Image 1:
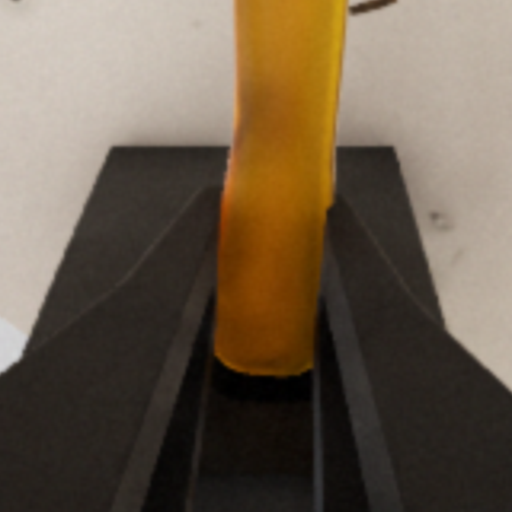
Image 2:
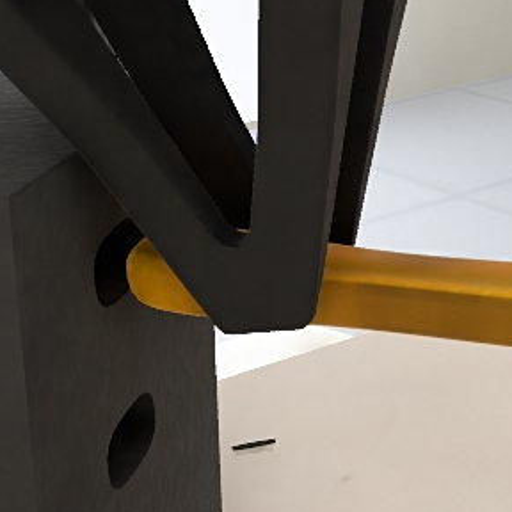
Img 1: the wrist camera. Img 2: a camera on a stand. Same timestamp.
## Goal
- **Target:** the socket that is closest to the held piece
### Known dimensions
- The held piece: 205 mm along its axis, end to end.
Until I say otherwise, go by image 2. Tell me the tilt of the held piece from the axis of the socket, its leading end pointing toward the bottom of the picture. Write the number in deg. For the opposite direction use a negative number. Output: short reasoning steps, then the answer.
Leading end at x=138, y=261
50 mm back along its center line: x=455, y=297
If it were straight, that would be at x=458, y=290
The difference has a component of 6.8 px toward the bottom of the picture
At about 6.99 px/mm, that's 6.8 / 6.99 = 1.0 mm
Its tail end leans asin(1.0 / 50) = 1° that way, so its leading end points toward the top of the picture
Answer: -1

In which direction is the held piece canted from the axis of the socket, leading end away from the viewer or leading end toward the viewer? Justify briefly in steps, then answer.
If it were straight, the held piece would be seen about 68° from end-on
It's seen about 65° from end-on
Its tail end leans 68 - 65 = 3° toward the viewer, so its leading end points away from the viewer
Answer: away
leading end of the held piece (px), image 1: x=266, y=364
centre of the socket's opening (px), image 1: x=269, y=377
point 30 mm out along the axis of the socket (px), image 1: x=268, y=221
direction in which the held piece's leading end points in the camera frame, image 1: [-0.06, 0.92, 0.40]
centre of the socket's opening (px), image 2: x=121, y=259
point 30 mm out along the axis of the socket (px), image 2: x=306, y=277
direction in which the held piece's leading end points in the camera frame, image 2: [-0.95, -0.07, 0.32]
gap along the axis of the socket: 2.7 mm
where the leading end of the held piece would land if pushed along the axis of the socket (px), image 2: x=122, y=259
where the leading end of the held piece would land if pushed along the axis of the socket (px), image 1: x=266, y=376
